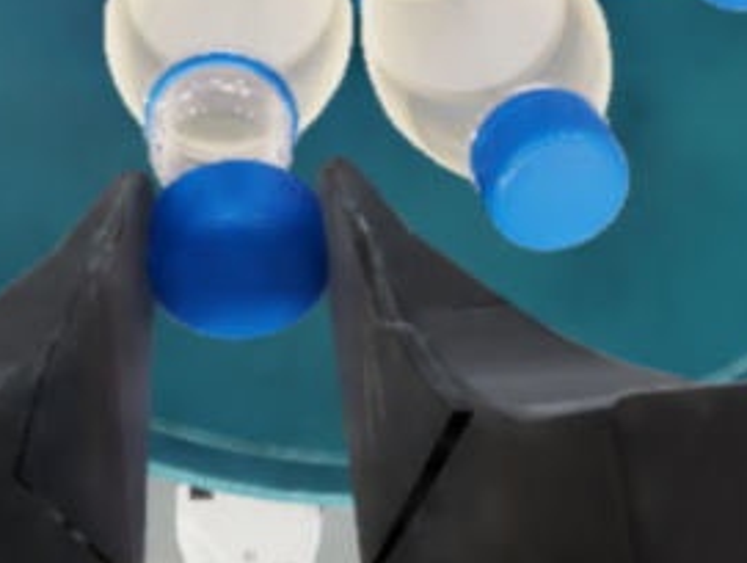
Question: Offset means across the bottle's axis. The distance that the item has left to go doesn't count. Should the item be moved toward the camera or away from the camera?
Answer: toward the camera
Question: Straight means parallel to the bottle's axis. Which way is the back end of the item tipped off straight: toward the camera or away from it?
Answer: The back end is tipped away from the camera.
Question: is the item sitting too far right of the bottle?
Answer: yes
